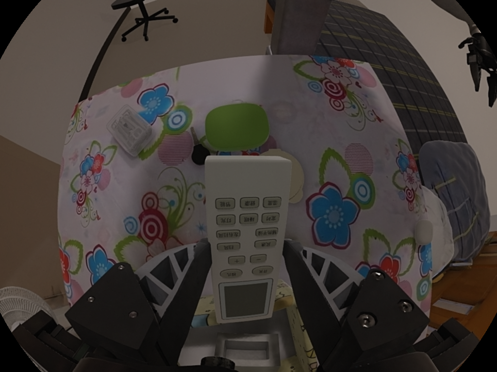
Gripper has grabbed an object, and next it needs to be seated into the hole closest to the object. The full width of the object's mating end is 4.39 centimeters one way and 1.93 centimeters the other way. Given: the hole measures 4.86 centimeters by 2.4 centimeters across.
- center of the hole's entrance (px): (246, 350)
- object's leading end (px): (243, 312)
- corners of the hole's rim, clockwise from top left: (224, 340), (268, 341), (269, 359), (222, 358)
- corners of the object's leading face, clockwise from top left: (215, 306), (266, 301), (272, 317), (217, 323)
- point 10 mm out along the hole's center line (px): (246, 347)
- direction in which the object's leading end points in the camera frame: [-0.03, 0.96, 0.26]
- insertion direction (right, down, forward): [-0.02, 0.93, 0.36]

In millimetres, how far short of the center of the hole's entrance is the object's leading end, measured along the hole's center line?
Unclear from this far: roughly 69 to 93 mm. A closer look would settle it.
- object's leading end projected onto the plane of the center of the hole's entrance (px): (242, 344)

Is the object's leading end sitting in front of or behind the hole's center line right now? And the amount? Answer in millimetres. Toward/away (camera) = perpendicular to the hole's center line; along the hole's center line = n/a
behind, 7 mm

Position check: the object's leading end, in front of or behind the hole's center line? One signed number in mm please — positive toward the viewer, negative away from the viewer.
-7

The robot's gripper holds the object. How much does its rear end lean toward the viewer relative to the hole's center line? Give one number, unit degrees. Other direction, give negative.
-6

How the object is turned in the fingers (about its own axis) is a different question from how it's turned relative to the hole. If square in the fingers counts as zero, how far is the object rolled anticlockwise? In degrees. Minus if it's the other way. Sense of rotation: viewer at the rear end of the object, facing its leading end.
10

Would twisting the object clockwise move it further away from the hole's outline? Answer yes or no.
No

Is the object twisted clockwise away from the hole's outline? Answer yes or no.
No

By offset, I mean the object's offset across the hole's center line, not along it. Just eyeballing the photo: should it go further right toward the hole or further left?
It should go further right.

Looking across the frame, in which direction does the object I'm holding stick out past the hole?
To the left.
